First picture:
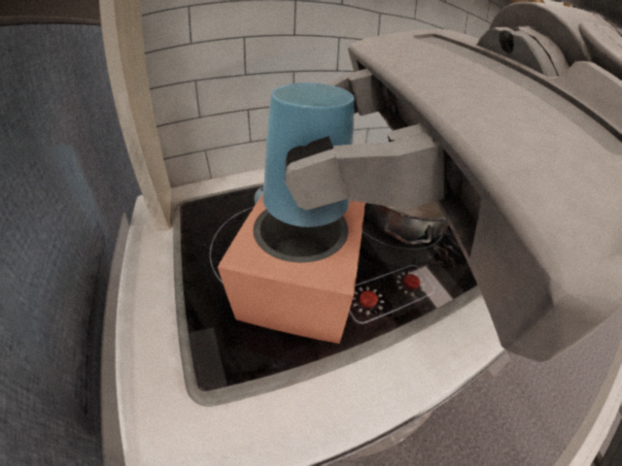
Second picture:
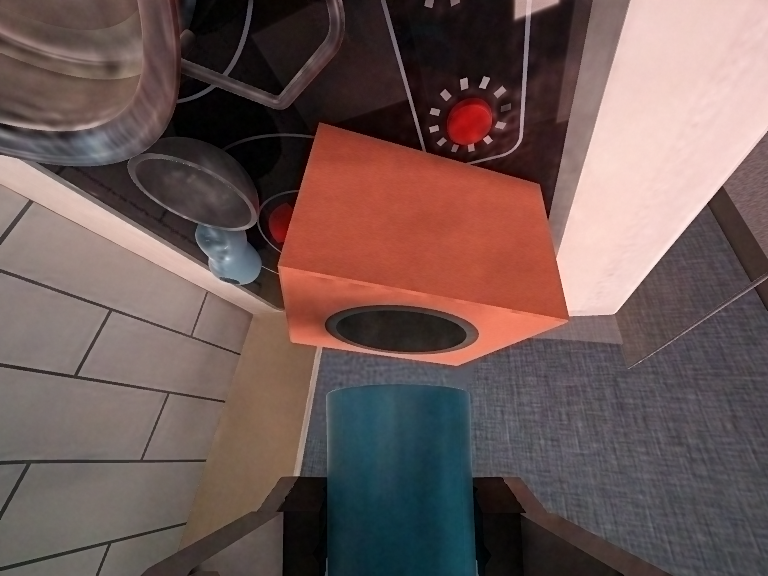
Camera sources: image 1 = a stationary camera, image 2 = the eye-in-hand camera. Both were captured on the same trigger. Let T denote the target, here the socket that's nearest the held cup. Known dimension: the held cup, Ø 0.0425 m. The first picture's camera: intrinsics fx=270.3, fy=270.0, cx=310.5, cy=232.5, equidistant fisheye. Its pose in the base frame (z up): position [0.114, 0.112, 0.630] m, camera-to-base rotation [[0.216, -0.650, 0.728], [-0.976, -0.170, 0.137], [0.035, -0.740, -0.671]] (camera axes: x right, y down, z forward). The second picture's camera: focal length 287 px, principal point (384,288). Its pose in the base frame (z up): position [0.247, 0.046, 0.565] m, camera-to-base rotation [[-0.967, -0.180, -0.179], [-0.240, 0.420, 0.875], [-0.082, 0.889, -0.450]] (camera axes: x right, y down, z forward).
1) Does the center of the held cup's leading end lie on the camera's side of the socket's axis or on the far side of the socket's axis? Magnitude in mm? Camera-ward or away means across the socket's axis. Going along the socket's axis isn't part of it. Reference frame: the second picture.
2.5 mm to the camera's side

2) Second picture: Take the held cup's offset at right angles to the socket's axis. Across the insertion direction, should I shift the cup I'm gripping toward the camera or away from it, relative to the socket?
I should shift it away from the camera.

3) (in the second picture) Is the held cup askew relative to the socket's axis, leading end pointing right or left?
Left

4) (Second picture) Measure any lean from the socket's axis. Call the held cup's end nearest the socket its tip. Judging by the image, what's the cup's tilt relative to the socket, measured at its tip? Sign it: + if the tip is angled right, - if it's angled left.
-5°
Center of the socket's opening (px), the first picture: (300,226)
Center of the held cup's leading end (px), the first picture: (306,196)
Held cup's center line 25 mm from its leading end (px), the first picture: (309,152)
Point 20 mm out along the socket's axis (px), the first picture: (301,196)
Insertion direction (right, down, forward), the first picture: [-0.04, 0.74, 0.67]
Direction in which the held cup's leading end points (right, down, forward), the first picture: [-0.06, 0.68, 0.73]
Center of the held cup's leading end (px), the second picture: (397,395)
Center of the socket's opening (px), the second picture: (400,335)
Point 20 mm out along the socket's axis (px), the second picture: (396,397)
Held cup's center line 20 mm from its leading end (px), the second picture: (399,474)
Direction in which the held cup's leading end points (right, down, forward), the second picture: [0.00, -0.88, 0.47]
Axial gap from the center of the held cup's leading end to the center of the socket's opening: 19.8 mm
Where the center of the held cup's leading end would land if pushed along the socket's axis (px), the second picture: (401,333)
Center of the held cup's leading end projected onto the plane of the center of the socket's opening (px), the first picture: (305,227)
